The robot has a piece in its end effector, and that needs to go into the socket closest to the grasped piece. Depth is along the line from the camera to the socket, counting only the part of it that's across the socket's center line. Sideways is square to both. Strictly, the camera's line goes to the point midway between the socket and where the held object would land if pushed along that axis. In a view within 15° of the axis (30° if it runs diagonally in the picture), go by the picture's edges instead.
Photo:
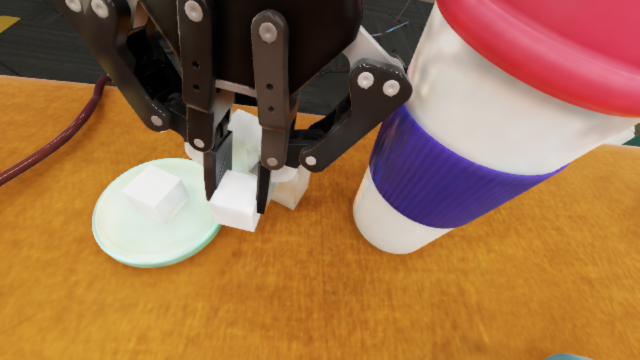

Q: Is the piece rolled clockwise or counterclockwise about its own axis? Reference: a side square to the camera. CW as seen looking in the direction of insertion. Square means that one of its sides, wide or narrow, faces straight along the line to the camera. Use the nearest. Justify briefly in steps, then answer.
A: Across its leading end, its midline runs from (228, 181) to (265, 190)
Square to the camera, that would run from (228, 177) to (265, 192)
So it's rolled about 17° counterclockwise
Answer: counterclockwise
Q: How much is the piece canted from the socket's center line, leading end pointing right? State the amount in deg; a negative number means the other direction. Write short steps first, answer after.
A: Leading end at (247, 185)
20 mm back along its center line: (235, 212)
If it were straight, that would be at (227, 209)
The difference has a component of 7.7 px right
At about 1.73 px/mm, that's 7.7 / 1.73 = 4.5 mm
Its back end leans asin(4.5 / 20) = 13° that way, so its leading end points left
Answer: -13
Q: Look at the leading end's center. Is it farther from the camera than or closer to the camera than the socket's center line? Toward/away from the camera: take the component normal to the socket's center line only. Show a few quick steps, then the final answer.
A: Leading end at (247, 185), socket at (263, 168)
Gap along the axis ≈ 21.8 mm
Pushed straight in, it lands at (265, 163)
Its miss has a component of 5.5 px closer to the camera
Scale that way ≈ 0.78 px/mm
Offset = 5.5 / 0.78 = 7.1 mm
Answer: closer
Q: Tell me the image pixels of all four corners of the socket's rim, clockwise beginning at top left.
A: (246, 148), (279, 163), (278, 186), (248, 172)
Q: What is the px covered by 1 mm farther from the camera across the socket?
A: 0.8
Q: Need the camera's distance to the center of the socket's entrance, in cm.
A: 19.3 cm
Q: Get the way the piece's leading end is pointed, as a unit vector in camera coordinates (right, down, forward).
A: [0.18, -0.77, 0.61]
